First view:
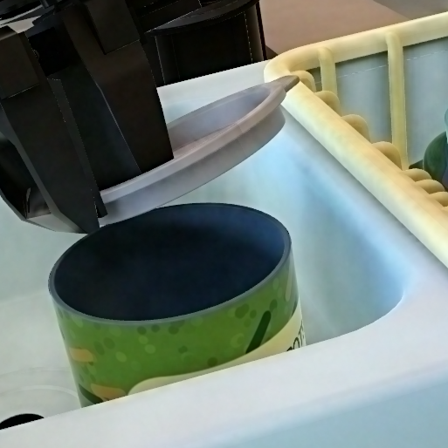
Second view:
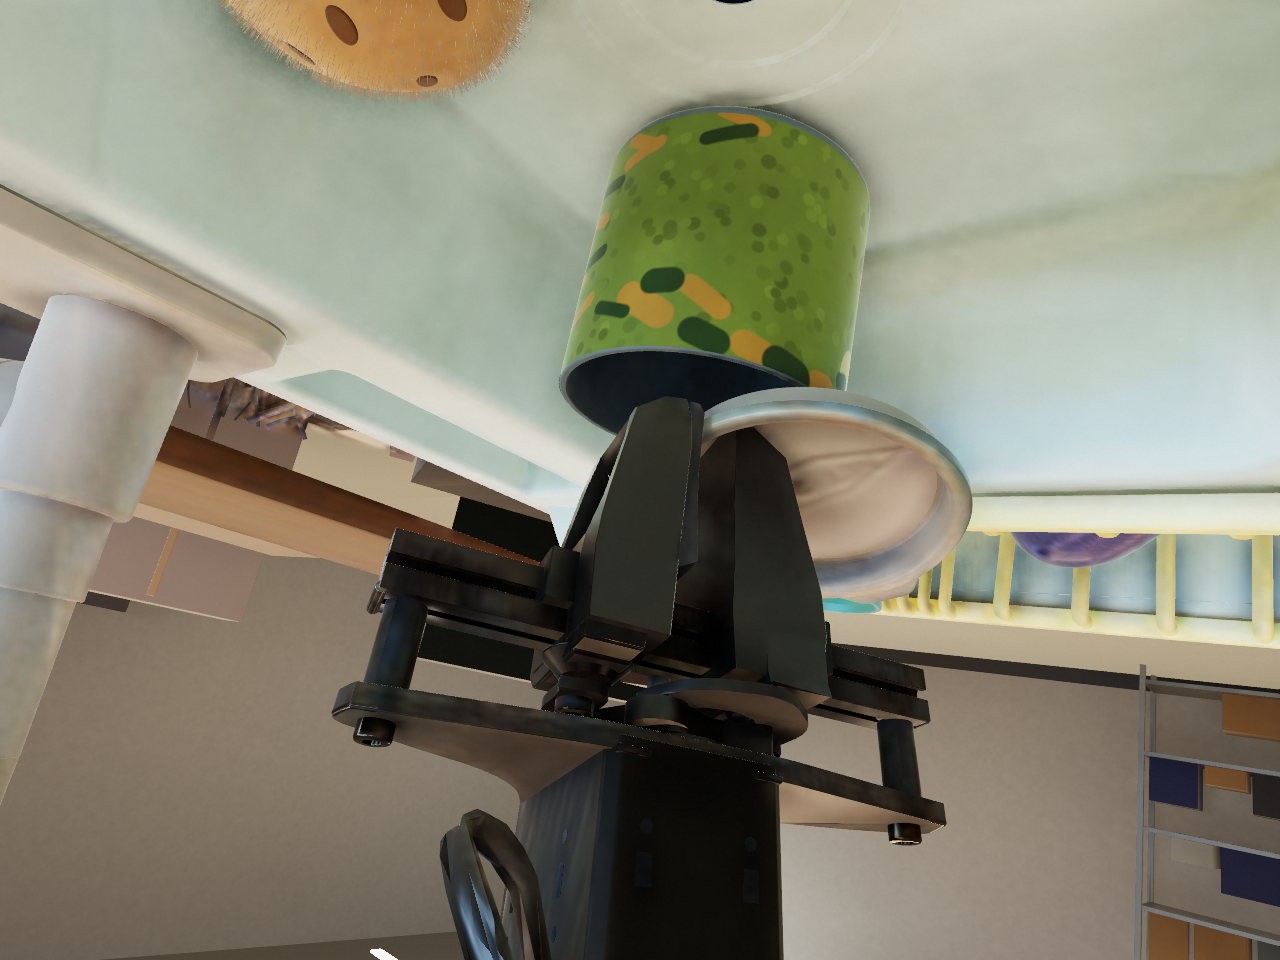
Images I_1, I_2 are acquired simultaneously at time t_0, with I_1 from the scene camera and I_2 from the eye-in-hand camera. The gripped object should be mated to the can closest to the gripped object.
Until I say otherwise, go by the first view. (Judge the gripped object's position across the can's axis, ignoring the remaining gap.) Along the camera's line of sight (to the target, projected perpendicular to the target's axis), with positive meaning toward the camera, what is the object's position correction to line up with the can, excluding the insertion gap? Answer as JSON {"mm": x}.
{"mm": 24}

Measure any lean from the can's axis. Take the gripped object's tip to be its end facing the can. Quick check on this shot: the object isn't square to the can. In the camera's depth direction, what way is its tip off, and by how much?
Toward the camera, 12°

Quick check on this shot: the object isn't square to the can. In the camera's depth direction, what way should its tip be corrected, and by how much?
Away from the camera, 12°

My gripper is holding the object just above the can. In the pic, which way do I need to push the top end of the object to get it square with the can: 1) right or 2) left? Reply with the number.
1

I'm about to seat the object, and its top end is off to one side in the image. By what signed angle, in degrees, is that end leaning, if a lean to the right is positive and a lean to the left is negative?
-16°

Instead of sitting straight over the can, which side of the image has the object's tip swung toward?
Right

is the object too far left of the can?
no

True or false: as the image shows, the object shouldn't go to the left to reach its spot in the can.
False

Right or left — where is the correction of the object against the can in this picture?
Left
